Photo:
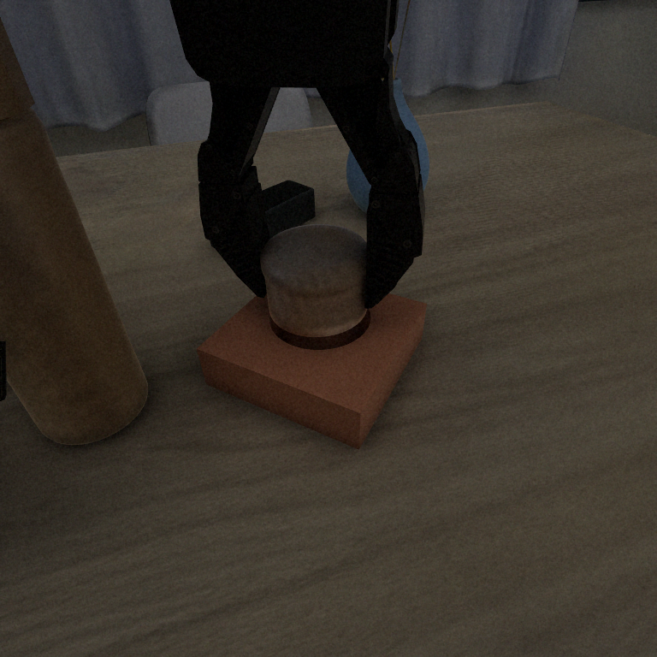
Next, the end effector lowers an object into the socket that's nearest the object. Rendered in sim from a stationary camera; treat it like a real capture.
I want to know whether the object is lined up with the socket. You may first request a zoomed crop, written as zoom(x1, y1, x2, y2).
zoom(200, 220, 390, 410)
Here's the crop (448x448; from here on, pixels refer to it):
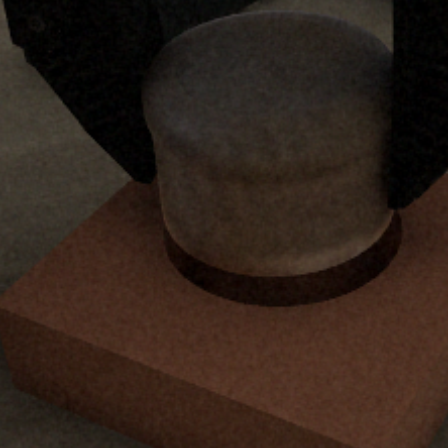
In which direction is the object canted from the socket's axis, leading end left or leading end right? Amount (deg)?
right, 1 deg
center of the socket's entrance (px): (283, 226)
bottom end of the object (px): (279, 202)
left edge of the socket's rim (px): (163, 231)
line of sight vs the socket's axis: 52 deg
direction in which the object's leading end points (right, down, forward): [0.03, 0.76, 0.65]
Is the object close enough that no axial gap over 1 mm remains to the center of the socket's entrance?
no
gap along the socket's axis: 8 mm
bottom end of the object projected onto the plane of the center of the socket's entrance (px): (279, 224)
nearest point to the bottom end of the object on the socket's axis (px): (282, 205)
